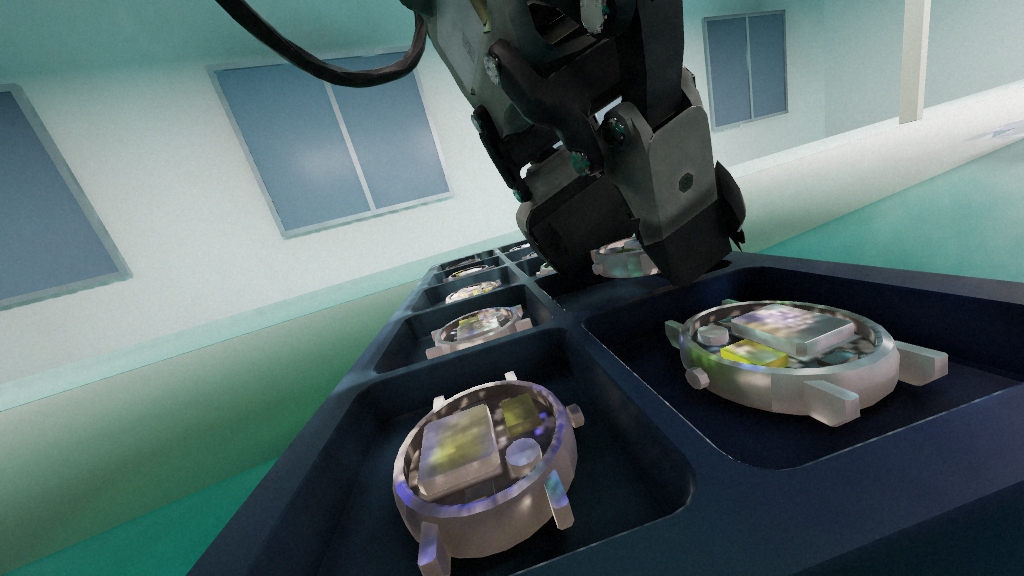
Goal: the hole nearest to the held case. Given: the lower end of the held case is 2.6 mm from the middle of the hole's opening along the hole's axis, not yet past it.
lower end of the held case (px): (643, 265)
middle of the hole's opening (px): (614, 273)
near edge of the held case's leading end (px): (648, 277)
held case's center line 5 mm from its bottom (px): (641, 254)
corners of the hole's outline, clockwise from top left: (532, 280), (641, 247), (739, 262), (571, 315)
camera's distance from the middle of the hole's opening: 14.1 cm
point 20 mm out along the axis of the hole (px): (606, 228)
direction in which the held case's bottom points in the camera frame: [0.26, 0.94, 0.22]
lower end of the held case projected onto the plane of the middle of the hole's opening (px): (644, 271)
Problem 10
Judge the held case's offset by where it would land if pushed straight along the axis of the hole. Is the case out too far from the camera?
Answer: No
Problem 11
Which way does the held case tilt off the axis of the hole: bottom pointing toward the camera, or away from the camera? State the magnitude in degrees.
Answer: 1 degree toward
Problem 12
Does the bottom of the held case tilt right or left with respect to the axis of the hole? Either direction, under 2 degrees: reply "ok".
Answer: ok
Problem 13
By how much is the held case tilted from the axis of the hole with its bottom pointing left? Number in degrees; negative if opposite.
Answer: -1
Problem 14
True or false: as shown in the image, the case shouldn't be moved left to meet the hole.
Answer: False
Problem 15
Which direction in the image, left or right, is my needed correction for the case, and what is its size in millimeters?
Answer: Left, 11.7 mm
